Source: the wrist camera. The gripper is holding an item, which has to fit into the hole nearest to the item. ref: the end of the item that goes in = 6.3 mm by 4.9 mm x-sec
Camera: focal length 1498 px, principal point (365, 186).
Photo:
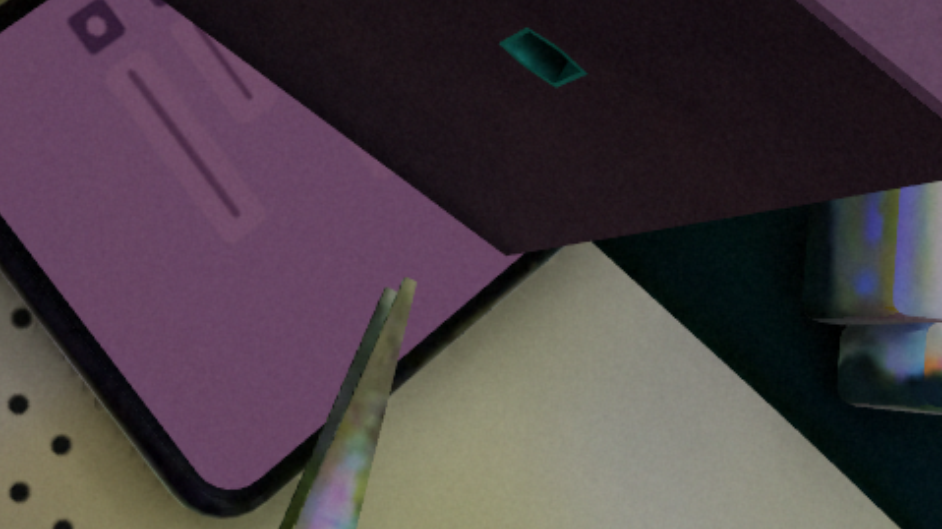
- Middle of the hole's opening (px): (542, 58)
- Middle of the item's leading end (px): (400, 284)
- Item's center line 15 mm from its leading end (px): (353, 423)
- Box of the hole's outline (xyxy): [504, 31, 580, 83]
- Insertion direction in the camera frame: [0.54, -0.80, 0.24]
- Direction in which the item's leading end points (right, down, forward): [0.32, -0.88, 0.35]
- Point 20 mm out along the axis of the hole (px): (435, 220)
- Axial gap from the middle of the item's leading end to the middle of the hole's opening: 25.3 mm
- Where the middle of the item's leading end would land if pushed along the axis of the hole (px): (530, 86)
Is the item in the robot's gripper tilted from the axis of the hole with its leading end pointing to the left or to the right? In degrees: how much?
Left, 14°
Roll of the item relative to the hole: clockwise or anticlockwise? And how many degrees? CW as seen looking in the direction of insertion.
0°
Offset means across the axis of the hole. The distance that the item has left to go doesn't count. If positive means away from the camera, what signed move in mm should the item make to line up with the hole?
-8.4 mm
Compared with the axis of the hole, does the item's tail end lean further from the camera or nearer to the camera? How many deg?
Nearer, 6°
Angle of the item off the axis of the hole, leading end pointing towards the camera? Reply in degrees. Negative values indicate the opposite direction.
-6
